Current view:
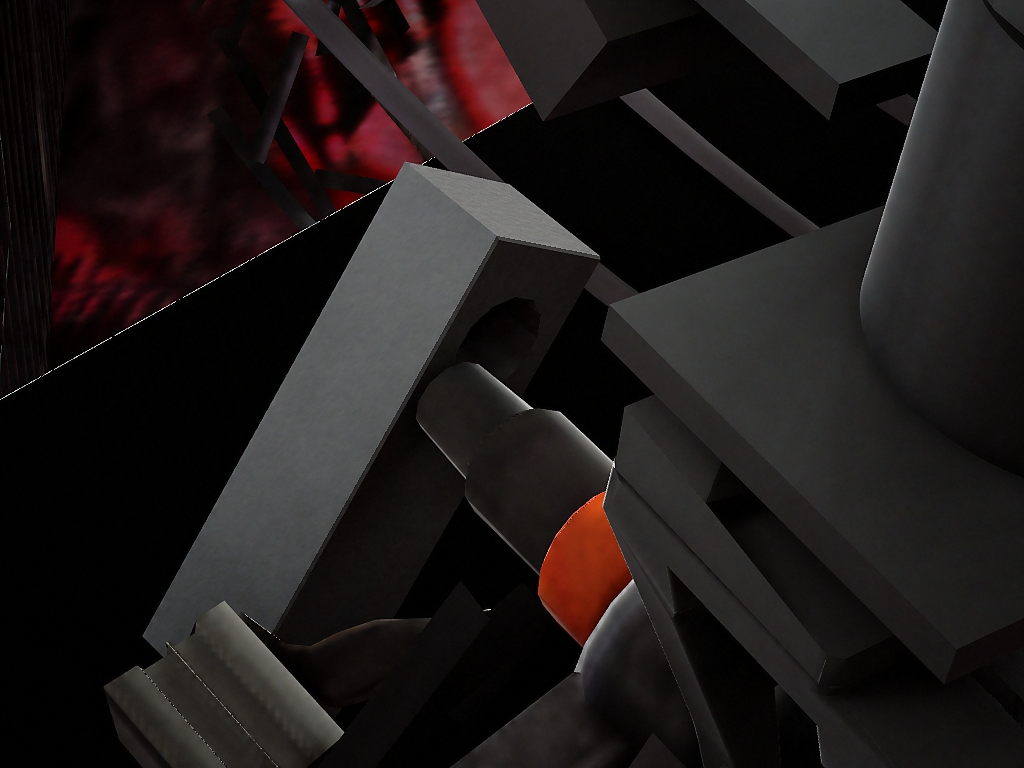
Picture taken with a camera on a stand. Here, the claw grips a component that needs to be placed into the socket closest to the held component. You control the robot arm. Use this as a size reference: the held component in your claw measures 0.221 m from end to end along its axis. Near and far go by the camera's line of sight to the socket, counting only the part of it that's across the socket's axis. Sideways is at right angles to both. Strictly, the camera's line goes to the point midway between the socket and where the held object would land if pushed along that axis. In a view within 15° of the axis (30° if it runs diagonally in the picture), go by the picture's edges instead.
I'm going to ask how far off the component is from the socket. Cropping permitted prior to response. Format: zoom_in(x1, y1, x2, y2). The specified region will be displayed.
zoom_in(290, 240, 660, 610)
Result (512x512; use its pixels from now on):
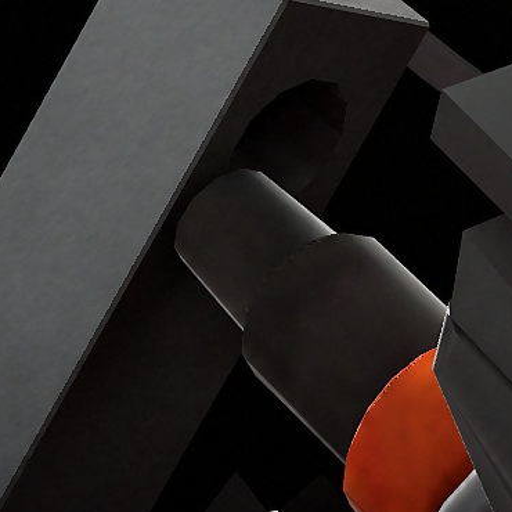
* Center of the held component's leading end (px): (222, 216)
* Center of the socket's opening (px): (286, 145)
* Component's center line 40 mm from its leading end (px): (432, 421)
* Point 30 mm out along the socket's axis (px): (455, 286)
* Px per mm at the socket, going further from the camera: 4.6
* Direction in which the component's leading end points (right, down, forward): [-0.60, -0.57, 0.56]
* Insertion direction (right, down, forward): [-0.65, -0.54, 0.53]
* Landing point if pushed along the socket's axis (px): (209, 205)

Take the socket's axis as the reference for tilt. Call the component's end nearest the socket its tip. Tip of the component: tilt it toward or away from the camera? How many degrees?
Toward, 2°

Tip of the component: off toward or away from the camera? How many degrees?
Away, 2°

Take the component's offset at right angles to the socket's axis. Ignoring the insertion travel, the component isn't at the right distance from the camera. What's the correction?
Move it farther from the camera.

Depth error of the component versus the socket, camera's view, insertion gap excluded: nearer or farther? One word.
nearer
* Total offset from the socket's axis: 12.1 mm
